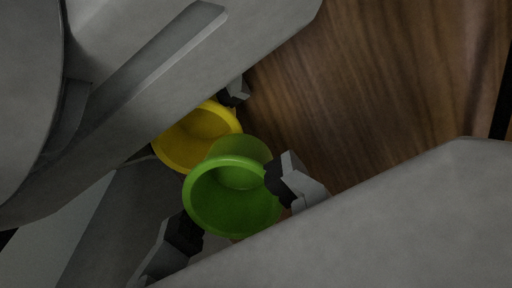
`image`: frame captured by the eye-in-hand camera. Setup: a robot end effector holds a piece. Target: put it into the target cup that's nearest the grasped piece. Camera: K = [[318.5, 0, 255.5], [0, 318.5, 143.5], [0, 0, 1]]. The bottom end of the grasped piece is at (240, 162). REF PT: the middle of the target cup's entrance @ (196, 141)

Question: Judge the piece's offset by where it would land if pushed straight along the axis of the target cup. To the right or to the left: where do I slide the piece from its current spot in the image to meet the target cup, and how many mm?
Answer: To the left, 27.0 mm

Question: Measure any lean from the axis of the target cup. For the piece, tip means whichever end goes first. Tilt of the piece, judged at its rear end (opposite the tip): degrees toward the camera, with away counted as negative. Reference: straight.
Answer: 6°

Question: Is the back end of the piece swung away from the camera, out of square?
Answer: No

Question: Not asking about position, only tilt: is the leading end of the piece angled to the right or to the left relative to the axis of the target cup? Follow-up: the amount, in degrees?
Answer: 5 deg right

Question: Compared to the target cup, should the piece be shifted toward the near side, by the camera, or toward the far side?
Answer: Toward the near side, 7.4 mm.

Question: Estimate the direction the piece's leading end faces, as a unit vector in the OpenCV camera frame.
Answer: [0.07, -0.47, 0.88]

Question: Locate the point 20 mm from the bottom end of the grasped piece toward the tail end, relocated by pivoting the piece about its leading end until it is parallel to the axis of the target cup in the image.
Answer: (239, 185)

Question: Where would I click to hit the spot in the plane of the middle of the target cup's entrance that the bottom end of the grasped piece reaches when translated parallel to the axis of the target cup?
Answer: (240, 158)

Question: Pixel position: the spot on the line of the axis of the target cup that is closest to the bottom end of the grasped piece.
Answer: (195, 146)
